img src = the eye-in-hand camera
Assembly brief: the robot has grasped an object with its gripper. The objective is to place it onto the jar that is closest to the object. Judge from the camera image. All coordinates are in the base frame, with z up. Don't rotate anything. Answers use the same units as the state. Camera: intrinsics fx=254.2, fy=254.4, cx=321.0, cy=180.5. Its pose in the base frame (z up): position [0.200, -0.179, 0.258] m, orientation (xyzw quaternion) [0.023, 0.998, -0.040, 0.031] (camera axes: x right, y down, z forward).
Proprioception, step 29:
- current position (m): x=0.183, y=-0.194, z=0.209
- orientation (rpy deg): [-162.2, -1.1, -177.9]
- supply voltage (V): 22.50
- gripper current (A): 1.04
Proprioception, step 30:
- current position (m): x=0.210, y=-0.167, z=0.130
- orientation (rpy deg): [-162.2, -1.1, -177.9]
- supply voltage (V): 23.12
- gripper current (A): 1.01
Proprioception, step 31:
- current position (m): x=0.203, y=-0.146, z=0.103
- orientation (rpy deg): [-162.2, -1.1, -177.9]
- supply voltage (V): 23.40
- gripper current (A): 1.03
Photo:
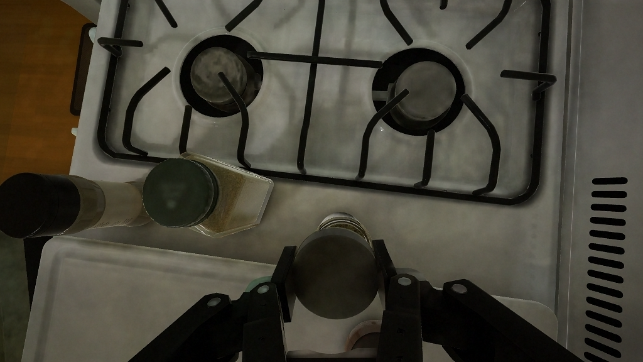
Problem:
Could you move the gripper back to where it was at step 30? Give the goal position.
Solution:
x=0.210, y=-0.167, z=0.130

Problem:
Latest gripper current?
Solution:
1.03 A

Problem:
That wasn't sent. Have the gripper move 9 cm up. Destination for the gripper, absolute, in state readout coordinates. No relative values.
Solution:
x=0.203, y=-0.146, z=0.193
